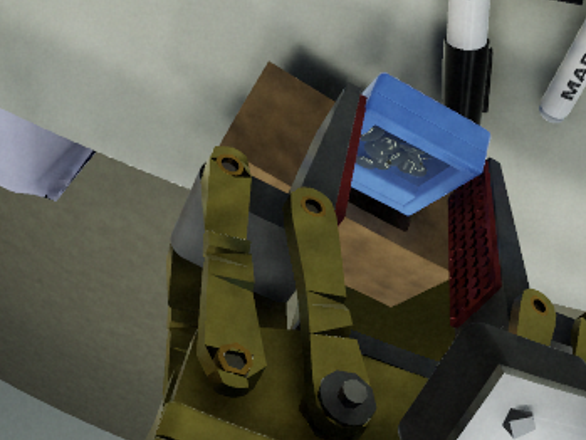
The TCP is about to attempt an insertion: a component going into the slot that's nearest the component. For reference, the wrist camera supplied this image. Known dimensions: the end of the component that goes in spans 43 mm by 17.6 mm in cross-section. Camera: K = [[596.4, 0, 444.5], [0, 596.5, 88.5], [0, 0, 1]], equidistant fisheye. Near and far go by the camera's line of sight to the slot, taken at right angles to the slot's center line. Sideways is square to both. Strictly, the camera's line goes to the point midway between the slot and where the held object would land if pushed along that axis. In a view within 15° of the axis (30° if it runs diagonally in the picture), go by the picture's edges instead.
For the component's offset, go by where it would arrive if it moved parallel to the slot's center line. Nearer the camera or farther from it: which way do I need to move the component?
Nearer the camera.
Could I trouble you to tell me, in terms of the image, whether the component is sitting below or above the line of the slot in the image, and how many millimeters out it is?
Above, 2.9 mm
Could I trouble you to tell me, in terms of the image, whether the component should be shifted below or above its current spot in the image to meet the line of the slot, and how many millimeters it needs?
Below, 2.9 mm
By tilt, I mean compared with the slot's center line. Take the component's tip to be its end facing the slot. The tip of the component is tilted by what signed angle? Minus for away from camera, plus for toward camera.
-8°
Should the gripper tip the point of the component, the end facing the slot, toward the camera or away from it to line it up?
Toward the camera
